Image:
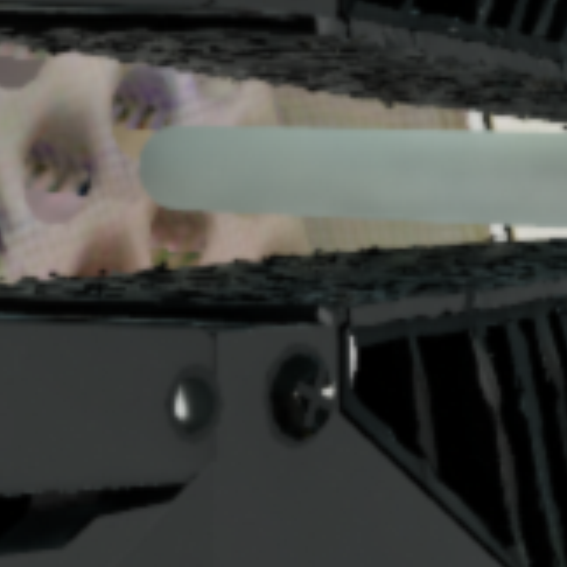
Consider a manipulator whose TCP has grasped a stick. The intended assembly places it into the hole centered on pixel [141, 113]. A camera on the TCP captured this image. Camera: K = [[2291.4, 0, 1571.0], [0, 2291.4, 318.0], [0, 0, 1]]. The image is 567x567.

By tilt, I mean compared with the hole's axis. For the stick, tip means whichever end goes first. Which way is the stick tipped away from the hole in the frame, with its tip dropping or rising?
dropping
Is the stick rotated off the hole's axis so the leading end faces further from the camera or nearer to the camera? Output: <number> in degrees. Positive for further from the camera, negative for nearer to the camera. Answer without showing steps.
+18
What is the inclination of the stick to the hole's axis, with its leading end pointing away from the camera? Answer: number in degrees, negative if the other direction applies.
+18
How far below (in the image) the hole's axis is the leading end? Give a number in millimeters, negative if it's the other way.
+4.7
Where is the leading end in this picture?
[173, 167]
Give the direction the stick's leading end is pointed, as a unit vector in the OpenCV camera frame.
[-0.94, -0.05, 0.34]
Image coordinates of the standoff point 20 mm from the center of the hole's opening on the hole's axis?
[351, 136]
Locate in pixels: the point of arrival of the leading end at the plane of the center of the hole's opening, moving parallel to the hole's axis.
[134, 163]
